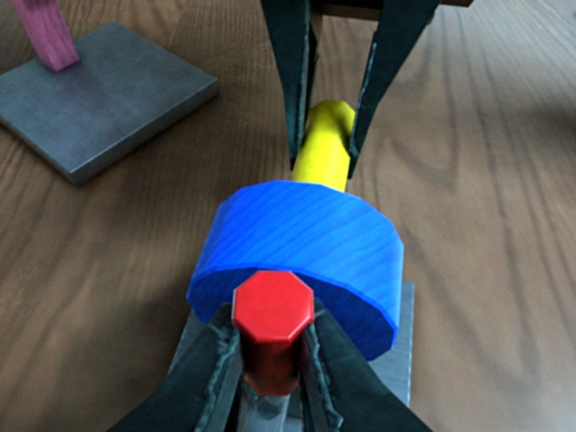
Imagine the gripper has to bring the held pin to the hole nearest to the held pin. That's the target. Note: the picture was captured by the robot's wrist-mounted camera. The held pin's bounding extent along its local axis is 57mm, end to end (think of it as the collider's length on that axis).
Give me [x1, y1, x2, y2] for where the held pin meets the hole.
[230, 332, 330, 432]
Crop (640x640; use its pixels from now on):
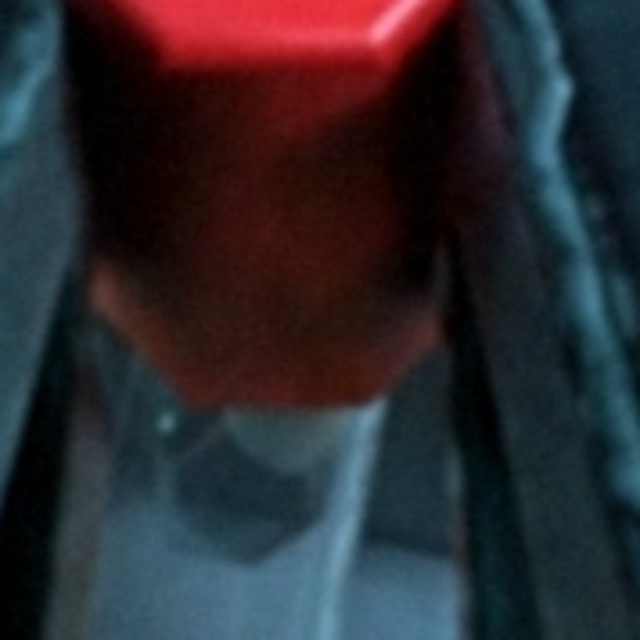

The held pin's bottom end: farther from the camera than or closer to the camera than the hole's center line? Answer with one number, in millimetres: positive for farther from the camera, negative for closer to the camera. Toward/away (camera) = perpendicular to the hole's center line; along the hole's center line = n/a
-0.5

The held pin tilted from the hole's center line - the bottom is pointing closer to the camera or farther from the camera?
Closer
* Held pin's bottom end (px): (290, 443)
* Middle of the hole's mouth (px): (235, 452)
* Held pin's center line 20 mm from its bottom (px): (286, 278)
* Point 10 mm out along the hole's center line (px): (228, 385)
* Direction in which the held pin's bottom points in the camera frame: [-0.01, 0.64, 0.77]
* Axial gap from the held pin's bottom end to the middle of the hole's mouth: 2.1 mm
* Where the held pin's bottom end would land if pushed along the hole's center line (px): (291, 457)
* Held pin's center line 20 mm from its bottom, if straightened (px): (282, 296)
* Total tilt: 2°
